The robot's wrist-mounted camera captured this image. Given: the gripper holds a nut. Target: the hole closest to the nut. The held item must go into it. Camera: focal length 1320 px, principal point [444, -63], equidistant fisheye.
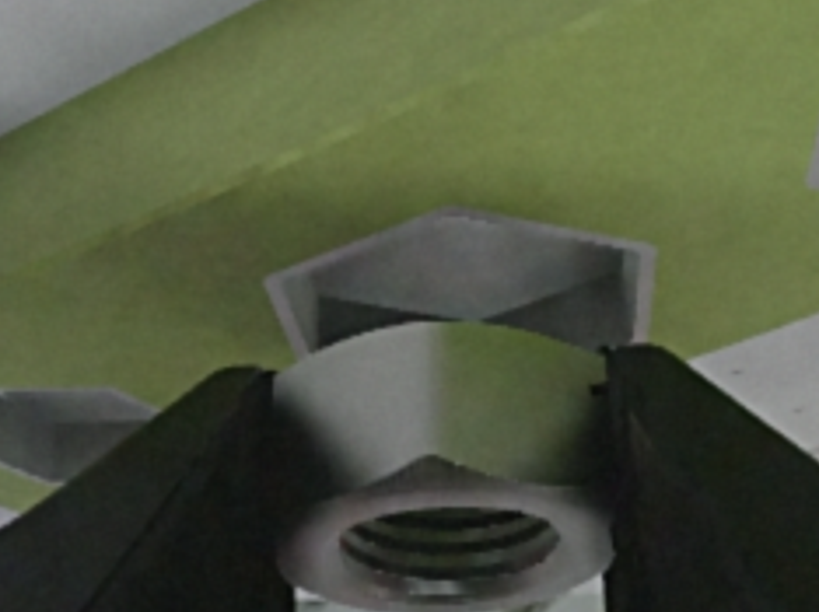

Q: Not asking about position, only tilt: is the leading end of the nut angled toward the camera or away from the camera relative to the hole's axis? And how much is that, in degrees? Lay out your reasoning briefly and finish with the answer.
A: If it were straight, the nut would be seen about 67° from end-on
It's seen about 61° from end-on
Its tail end leans 67 - 61 = 6° toward the camera, so its leading end points away from the camera
Answer: Away, 6°
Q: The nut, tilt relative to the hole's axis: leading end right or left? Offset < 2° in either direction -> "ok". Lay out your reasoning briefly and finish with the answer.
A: Leading end at [440, 406]
10 mm back along its center line: [446, 532]
If it were straight, that would be at [449, 538]
The difference has a component of 1.5 px left
At about 14.96 px/mm, that's 1.5 / 14.96 = 0.1 mm
Its tail end leans asin(0.1 / 10) = 1° that way, so its leading end points right
Answer: ok
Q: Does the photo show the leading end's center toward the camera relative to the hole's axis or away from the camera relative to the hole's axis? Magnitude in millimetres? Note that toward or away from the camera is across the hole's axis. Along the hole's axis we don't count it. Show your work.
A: Leading end at [440, 406], hole at [467, 315]
Gap along the axis ≈ 11.4 mm
Pushed straight in, it lands at [432, 267]
Its miss has a component of 49.9 px toward the camera
Scale that way ≈ 5.9 px/mm
Offset = 49.9 / 5.9 = 8.5 mm
Answer: Toward, 8.5 mm
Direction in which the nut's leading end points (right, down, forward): [-0.04, -0.65, 0.76]
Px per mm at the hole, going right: 12.4
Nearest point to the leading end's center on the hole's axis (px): [476, 445]
